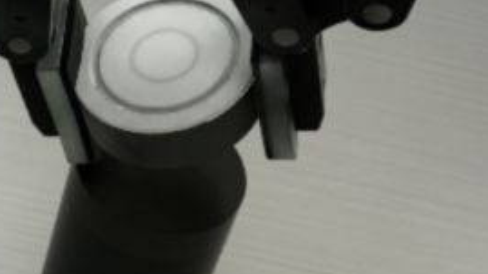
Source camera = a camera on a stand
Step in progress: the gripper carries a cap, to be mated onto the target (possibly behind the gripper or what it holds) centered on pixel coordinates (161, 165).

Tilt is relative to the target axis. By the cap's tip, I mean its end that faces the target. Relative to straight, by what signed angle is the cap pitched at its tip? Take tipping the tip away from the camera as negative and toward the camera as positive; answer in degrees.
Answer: -11.4°
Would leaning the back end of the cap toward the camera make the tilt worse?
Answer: Yes
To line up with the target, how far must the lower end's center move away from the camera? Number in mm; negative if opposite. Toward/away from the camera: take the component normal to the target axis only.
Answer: 1.4
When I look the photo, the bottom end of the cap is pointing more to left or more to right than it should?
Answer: right
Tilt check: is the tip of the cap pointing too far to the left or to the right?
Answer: right
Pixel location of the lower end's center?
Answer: (174, 93)
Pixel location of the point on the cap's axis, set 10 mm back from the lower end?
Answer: (166, 63)
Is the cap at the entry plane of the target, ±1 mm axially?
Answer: No
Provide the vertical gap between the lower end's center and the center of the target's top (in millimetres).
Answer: 24.1
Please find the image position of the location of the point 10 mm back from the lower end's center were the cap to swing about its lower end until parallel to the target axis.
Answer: (185, 60)
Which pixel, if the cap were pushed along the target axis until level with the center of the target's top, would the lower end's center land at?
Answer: (150, 166)
